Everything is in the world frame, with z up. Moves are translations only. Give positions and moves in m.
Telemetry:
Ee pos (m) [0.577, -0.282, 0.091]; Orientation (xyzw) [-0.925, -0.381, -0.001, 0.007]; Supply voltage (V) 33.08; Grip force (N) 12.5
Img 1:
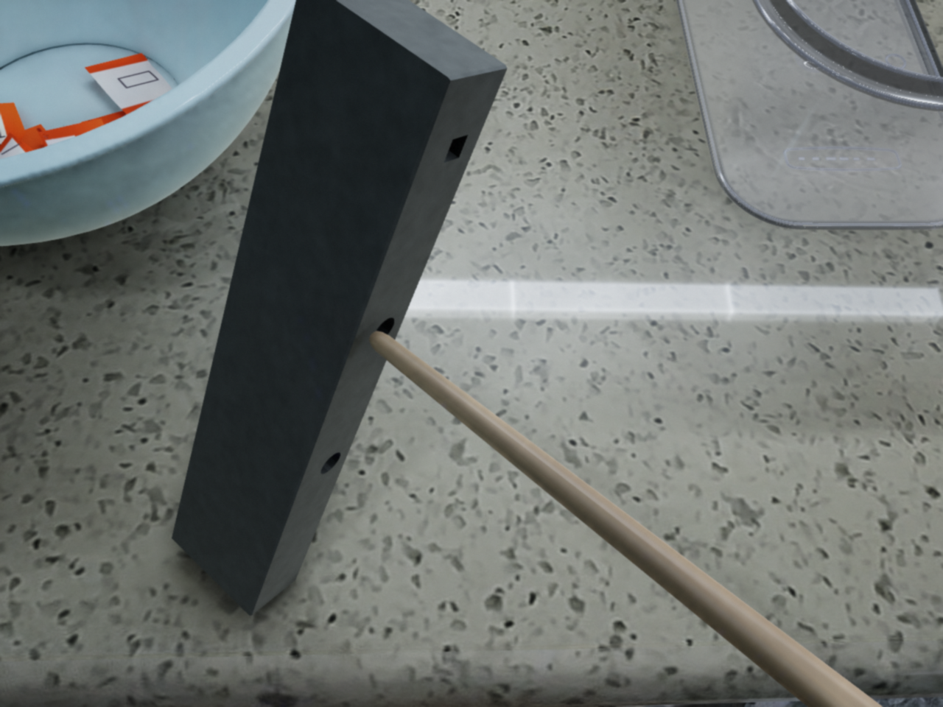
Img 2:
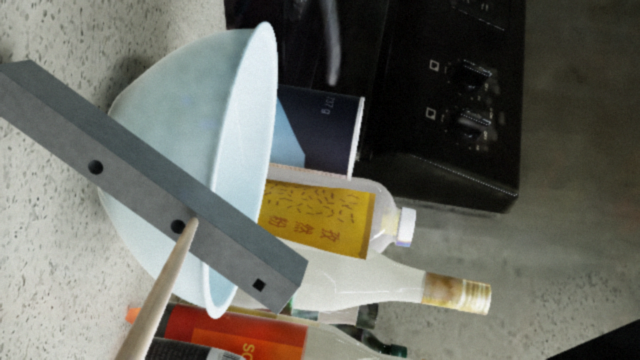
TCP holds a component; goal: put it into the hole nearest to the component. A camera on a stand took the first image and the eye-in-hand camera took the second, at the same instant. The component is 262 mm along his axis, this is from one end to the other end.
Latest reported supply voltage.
33.08 V
